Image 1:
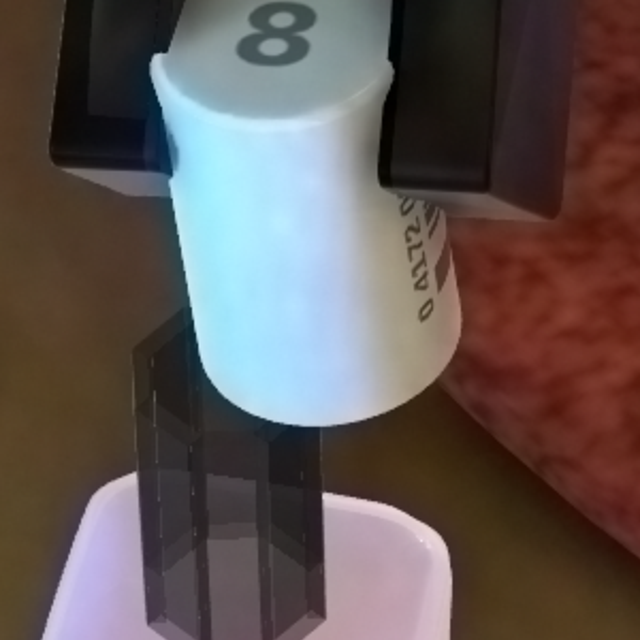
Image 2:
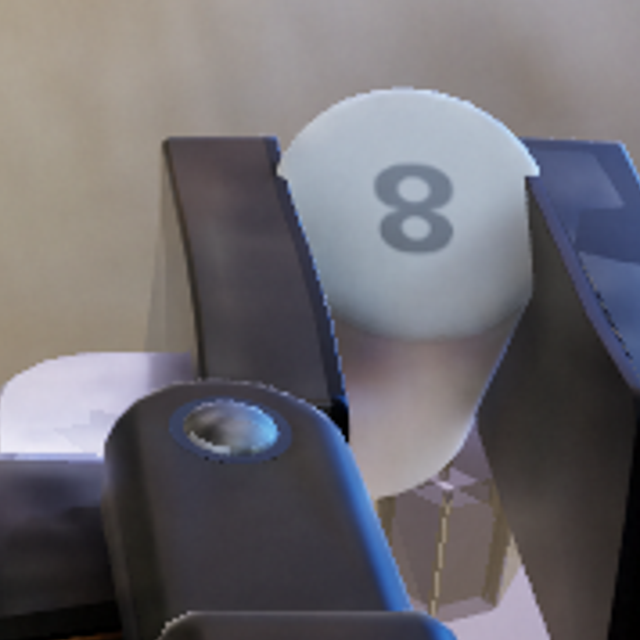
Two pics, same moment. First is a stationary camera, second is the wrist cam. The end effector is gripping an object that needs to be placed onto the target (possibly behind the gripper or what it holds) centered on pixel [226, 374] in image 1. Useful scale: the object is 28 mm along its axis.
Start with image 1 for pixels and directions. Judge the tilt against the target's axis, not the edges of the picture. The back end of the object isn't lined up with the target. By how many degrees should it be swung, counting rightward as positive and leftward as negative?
+6°
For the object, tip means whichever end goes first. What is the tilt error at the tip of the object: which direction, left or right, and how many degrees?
Right, 6°
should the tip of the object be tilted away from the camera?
yes
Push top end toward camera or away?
toward
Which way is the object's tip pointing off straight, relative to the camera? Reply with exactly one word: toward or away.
toward
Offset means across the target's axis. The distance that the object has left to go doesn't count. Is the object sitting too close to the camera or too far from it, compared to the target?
Too close
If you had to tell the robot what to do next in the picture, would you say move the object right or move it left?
I'd say move it left.
